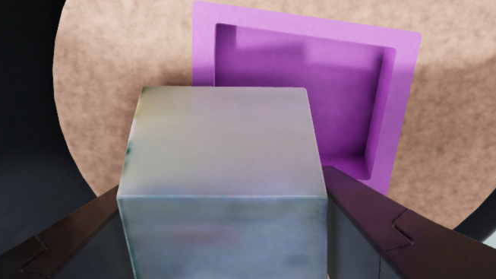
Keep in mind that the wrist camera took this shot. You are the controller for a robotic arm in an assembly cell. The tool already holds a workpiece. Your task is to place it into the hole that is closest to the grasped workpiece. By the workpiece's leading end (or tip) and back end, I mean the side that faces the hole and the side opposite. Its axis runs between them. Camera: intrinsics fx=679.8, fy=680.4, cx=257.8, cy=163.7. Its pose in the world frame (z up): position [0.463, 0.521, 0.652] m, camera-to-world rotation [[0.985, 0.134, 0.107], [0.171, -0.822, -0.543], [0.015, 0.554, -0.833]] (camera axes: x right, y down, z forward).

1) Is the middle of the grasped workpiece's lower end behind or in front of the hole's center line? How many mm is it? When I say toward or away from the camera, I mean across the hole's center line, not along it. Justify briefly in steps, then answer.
Leading end at (229, 146), hole at (298, 107)
Gap along the axis ≈ 3.9 mm
Pushed straight in, it lands at (230, 138)
Its miss has a component of 27.7 px away from the viewer
Scale that way ≈ 3.57 px/mm
Offset = 27.7 / 3.57 = 7.8 mm
So: behind, 7.8 mm
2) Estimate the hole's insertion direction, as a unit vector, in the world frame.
[0.00, 0.00, -1.00]
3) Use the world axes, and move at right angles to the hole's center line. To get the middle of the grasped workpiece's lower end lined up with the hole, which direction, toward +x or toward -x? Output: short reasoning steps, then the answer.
Move to the right ≈ 16.9 mm, along [0.98, 0.21, 0.00]
Move away from the viewer ≈ -7.8 mm, along [0.21, -0.98, 0.00]
x: 16.9 × 0.98 + -7.8 × 0.21 = 14.9 mm
So: +x
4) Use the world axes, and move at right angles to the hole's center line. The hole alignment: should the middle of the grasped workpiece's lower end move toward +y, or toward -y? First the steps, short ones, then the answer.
Move to the right ≈ 16.9 mm, along [0.98, 0.21, 0.00]
Move away from the viewer ≈ -7.8 mm, along [0.21, -0.98, 0.00]
y: 16.9 × 0.21 + -7.8 × -0.98 = 11.2 mm
So: +y
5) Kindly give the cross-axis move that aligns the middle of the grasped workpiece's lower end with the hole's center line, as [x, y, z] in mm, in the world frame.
[14.8, 11.2, 0.0]
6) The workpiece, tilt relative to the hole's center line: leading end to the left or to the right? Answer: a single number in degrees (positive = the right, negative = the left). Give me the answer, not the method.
-1
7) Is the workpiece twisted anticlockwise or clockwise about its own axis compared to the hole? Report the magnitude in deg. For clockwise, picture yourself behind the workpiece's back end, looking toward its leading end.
anticlockwise, 7°
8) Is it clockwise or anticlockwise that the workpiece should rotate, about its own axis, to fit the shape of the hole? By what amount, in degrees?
clockwise, 7°
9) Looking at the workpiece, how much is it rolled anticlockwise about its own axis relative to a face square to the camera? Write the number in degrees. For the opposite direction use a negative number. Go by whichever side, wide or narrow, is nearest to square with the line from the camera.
3
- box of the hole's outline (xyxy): [203, 23, 403, 180]
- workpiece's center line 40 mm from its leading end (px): (228, 257)
